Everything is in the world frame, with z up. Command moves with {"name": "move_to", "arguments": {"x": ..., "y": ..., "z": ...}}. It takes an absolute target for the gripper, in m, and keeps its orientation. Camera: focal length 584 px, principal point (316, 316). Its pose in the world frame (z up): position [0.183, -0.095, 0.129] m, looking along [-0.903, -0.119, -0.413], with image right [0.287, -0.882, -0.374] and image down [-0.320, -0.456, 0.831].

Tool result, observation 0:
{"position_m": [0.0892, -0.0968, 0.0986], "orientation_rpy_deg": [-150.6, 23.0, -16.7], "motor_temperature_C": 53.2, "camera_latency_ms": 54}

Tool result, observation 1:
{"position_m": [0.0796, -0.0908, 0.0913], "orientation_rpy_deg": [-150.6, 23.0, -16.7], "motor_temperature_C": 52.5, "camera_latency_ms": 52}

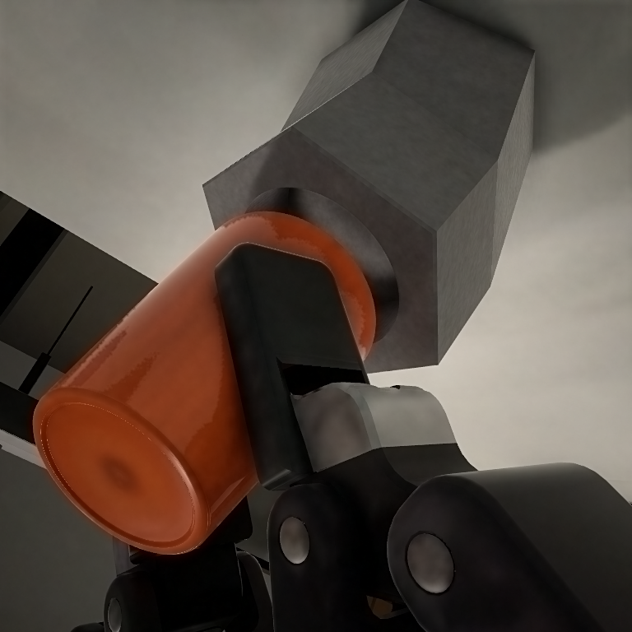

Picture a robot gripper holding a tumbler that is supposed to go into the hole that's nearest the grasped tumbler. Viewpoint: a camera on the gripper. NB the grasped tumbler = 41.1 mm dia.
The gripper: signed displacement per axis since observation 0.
[-0.0096, 0.0060, -0.0073]

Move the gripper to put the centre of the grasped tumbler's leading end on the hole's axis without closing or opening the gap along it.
{"name": "move_to", "arguments": {"x": 0.0795, "y": -0.0908, "z": 0.0913}}

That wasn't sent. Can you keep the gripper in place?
{"name": "move_to", "arguments": {"x": 0.0796, "y": -0.0908, "z": 0.0913}}

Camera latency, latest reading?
52 ms
